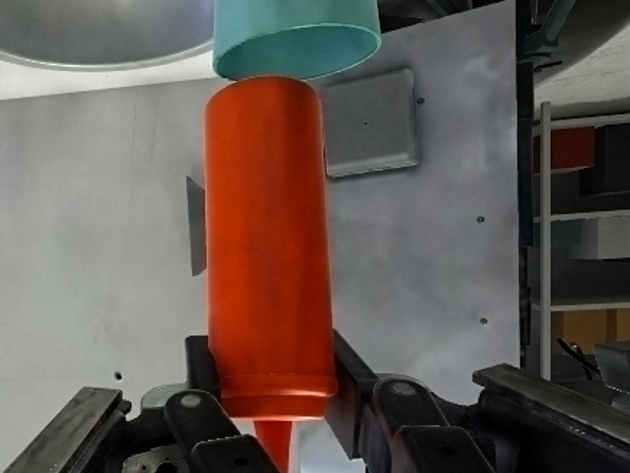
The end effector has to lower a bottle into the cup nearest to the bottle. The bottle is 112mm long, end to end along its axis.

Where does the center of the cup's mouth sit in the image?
(294, 58)

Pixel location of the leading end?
(261, 108)

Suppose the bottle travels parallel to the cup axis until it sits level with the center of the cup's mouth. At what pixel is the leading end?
(258, 63)

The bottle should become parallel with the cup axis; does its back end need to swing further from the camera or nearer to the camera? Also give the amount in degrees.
18° further

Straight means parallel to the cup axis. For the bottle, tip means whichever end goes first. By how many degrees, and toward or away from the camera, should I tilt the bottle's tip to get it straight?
18 degrees, toward the camera.

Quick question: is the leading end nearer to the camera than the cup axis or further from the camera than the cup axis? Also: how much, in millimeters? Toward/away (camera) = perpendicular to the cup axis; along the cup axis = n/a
0.1 mm further

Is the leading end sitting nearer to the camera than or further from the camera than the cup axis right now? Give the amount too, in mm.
0.1 mm further

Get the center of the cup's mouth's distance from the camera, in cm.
18.9 cm

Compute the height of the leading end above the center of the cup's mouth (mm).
13.3

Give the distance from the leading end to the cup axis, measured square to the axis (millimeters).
10.4
